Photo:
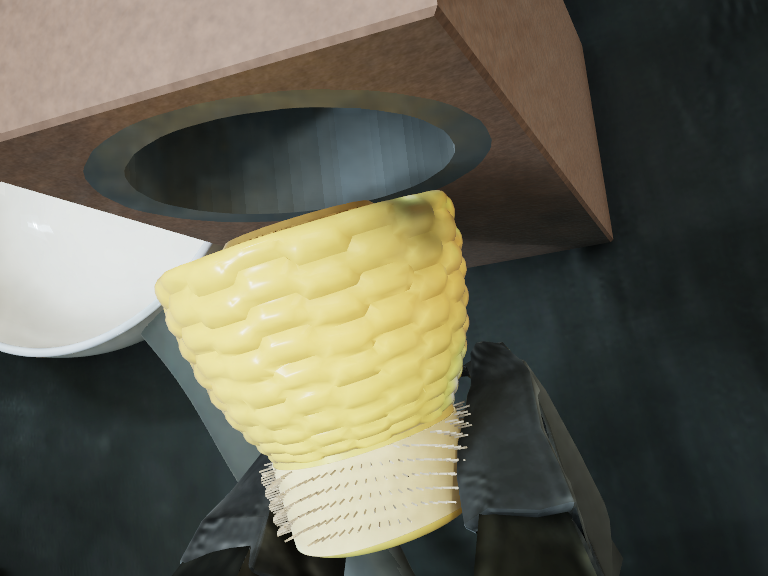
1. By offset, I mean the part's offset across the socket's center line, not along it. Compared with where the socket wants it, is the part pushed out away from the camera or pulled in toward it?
Pushed out
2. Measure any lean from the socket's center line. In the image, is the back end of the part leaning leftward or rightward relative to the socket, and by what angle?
Rightward, 12°
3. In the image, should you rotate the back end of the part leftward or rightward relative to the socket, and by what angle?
Leftward, 12°
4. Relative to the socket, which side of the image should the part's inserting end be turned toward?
Right
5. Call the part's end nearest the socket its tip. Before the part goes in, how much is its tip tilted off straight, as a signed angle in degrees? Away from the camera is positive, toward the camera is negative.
-10°
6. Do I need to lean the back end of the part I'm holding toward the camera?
Yes.
